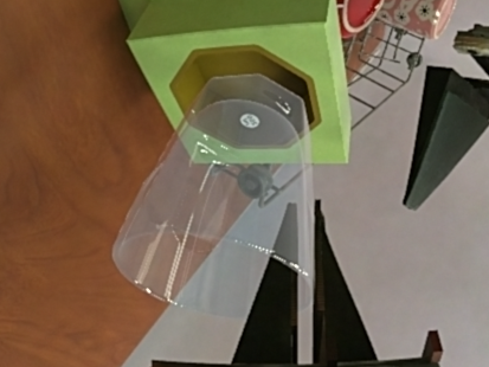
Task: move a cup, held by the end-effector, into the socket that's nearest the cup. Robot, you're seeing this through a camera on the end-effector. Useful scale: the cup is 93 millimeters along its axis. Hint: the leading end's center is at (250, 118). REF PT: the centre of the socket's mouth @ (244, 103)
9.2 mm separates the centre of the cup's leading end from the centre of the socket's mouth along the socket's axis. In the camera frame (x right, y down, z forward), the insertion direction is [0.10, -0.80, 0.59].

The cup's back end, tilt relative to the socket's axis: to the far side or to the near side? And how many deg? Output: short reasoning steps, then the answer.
Leading end at (250, 118)
50 mm back along its center line: (231, 197)
If it were straight, that would be at (229, 200)
The difference has a component of 3.7 px to the near side
At about 1.07 px/mm, that's 3.7 / 1.07 = 3.5 mm
Its back end leans asin(3.5 / 50) = 4° that way, so its leading end points to the far side
So: near side, 4°
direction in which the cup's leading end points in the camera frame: [0.08, -0.76, 0.64]
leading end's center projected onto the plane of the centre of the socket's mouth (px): (253, 105)
